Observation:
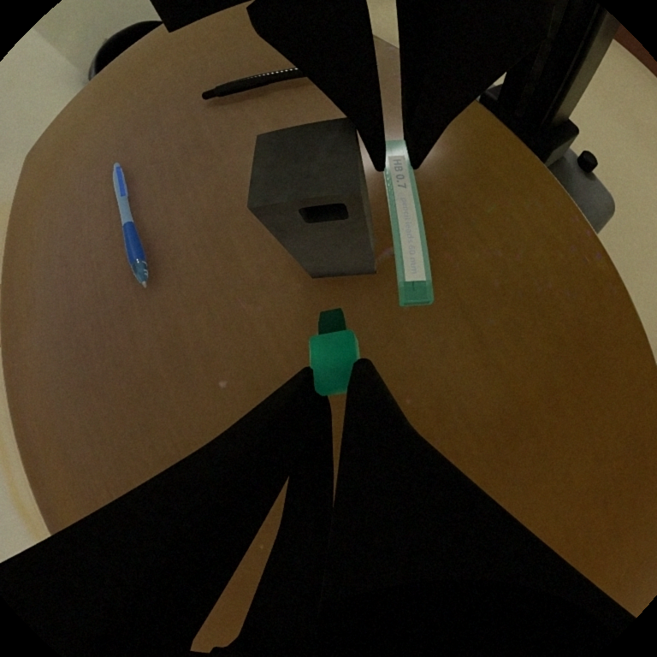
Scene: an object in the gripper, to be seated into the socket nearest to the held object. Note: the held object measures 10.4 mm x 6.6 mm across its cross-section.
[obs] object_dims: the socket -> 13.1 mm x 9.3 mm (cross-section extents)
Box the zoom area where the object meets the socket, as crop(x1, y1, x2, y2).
crop(230, 150, 500, 420)
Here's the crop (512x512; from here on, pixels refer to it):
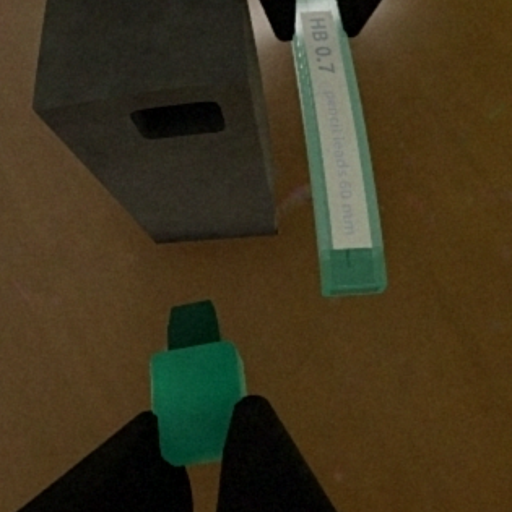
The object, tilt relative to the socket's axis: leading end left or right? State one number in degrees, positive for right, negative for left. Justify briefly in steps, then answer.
Leading end at (192, 307)
10 mm back along its center line: (198, 380)
If it were straight, that would be at (194, 386)
The difference has a component of 4.3 px right
At about 8.27 px/mm, that's 4.3 / 8.27 = 0.5 mm
Its back end leans asin(0.5 / 10) = 3° that way, so its leading end points left
Answer: -3
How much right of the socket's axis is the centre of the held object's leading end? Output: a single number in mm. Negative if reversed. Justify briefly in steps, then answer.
Leading end at (192, 307), socket at (178, 121)
Gap along the axis ≈ 28.6 mm
Pushed straight in, it lands at (189, 110)
Its miss has a component of 10.3 px right
Scale that way ≈ 6.97 px/mm
Offset = 10.3 / 6.97 = 1.5 mm
Answer: 1.5
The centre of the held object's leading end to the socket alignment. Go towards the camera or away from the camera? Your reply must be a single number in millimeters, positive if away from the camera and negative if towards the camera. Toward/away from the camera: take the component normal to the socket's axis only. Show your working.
Leading end at (192, 307), socket at (178, 121)
Gap along the axis ≈ 28.6 mm
Pushed straight in, it lands at (189, 110)
Its miss has a component of 11.0 px towards the camera
Scale that way ≈ 3.46 px/mm
Offset = 11.0 / 3.46 = 3.2 mm
Answer: 3.2
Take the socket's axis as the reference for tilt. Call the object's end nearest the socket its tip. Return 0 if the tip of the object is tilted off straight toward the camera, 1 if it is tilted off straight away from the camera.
1
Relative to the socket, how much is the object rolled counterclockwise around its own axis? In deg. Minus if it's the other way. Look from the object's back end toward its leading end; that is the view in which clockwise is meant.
3
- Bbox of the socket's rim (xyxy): [126, 100, 227, 140]
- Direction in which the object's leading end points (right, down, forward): [-0.07, -0.89, 0.44]
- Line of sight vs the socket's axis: 60°
